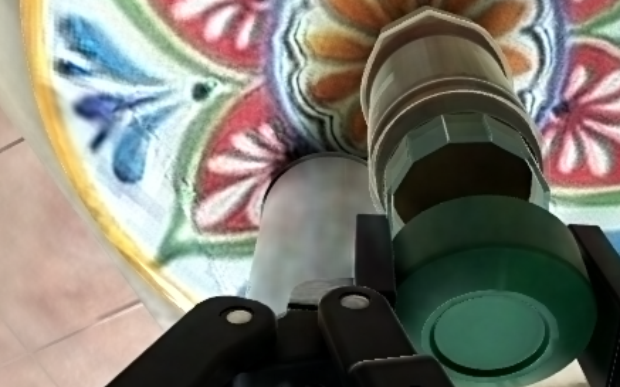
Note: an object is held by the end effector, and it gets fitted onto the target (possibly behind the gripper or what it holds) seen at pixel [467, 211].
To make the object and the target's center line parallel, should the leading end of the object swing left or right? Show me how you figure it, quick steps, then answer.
Leading end at (480, 270)
10 mm back along its center line: (484, 305)
If it were straight, that would be at (487, 297)
The difference has a component of 4.3 px left
At about 5.18 px/mm, that's 4.3 / 5.18 = 0.8 mm
Its tail end leans asin(0.8 / 10) = 5° that way, so its leading end points right
Final answer: left
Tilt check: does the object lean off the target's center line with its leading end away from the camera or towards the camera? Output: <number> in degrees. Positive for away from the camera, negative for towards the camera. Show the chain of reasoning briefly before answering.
Leading end at (480, 270)
10 mm back along its center line: (484, 305)
If it were straight, that would be at (487, 297)
The difference has a component of 8.1 px away from the camera
At about 4.29 px/mm, that's 8.1 / 4.29 = 1.9 mm
Its tail end leans asin(1.9 / 10) = 11° that way, so its leading end points towards the camera
Final answer: -11
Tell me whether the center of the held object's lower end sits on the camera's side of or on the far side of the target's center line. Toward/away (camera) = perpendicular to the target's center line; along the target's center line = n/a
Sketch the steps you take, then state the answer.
Leading end at (480, 270), target at (467, 211)
Gap along the axis ≈ 7.1 mm
Pushed straight on, it lands at (475, 253)
Its miss has a component of 42.0 px away from the camera
Scale that way ≈ 4.12 px/mm
Offset = 42.0 / 4.12 = 10.2 mm
Final answer: far side
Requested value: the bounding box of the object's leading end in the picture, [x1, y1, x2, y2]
[383, 194, 580, 336]
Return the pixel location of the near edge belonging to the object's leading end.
(458, 196)
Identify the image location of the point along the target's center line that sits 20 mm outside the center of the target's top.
(481, 260)
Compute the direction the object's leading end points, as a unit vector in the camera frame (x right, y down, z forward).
[0.06, -0.61, 0.79]
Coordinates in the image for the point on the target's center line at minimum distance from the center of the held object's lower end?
(472, 227)
